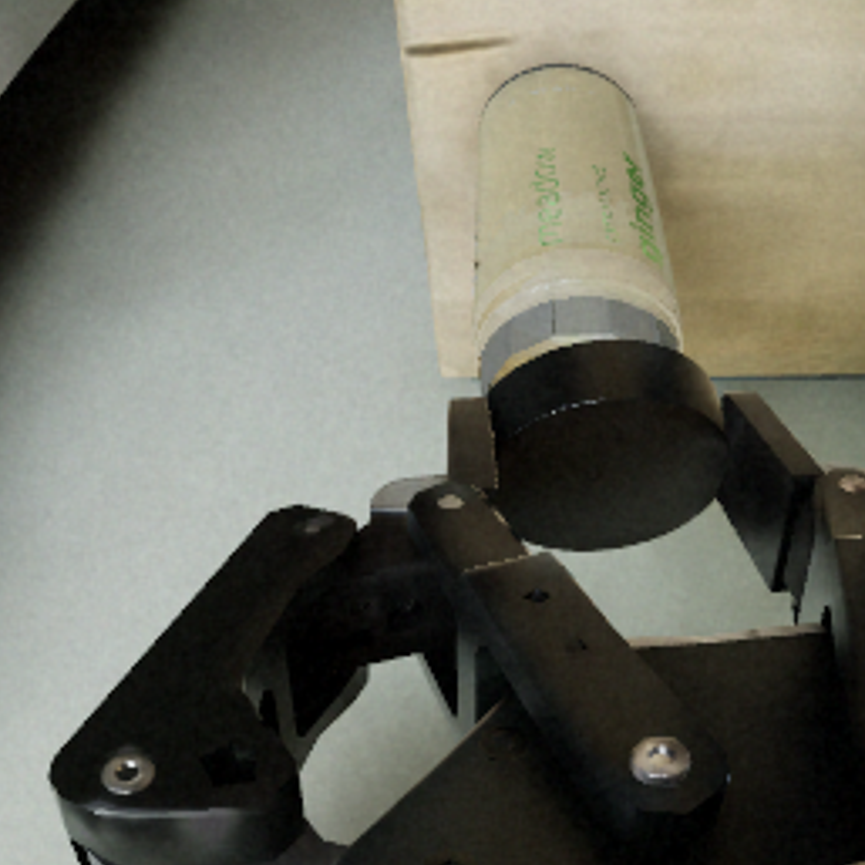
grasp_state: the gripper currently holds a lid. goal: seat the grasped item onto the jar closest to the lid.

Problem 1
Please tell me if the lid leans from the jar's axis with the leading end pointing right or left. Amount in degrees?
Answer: 4 degrees left

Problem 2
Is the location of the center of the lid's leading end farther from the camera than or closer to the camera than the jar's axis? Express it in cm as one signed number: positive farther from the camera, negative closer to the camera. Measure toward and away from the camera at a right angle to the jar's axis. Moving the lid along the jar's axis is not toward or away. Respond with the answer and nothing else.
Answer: -0.35

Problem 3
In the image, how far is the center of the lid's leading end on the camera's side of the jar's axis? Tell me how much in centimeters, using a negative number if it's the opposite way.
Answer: +0.35

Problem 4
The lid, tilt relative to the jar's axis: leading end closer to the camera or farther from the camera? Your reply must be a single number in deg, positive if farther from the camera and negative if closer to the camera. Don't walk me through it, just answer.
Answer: +1
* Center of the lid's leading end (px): (597, 426)
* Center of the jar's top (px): (582, 401)
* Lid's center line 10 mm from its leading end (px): (603, 467)
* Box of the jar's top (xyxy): [480, 329, 683, 461]
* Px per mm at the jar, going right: 4.8
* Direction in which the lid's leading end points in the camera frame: [0.01, -0.72, 0.69]
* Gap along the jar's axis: 0.98 cm
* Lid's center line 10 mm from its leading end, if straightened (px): (599, 468)
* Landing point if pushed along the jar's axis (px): (594, 388)
